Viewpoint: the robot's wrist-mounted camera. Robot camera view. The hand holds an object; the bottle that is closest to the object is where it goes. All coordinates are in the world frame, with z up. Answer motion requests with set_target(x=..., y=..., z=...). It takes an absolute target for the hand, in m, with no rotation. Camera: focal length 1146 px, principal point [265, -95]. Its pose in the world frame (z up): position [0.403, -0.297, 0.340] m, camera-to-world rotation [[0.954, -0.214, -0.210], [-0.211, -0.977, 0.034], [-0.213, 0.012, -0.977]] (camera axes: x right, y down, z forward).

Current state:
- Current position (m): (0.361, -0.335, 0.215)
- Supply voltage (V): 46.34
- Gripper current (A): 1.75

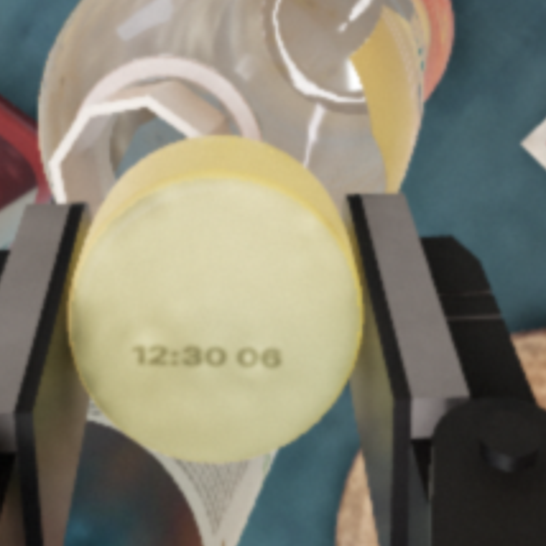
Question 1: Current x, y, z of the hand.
(0.361, -0.335, 0.215)
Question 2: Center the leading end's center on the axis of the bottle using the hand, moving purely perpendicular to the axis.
set_target(x=0.343, y=-0.329, z=0.215)
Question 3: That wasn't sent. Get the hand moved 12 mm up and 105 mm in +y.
set_target(x=0.361, y=-0.230, z=0.227)
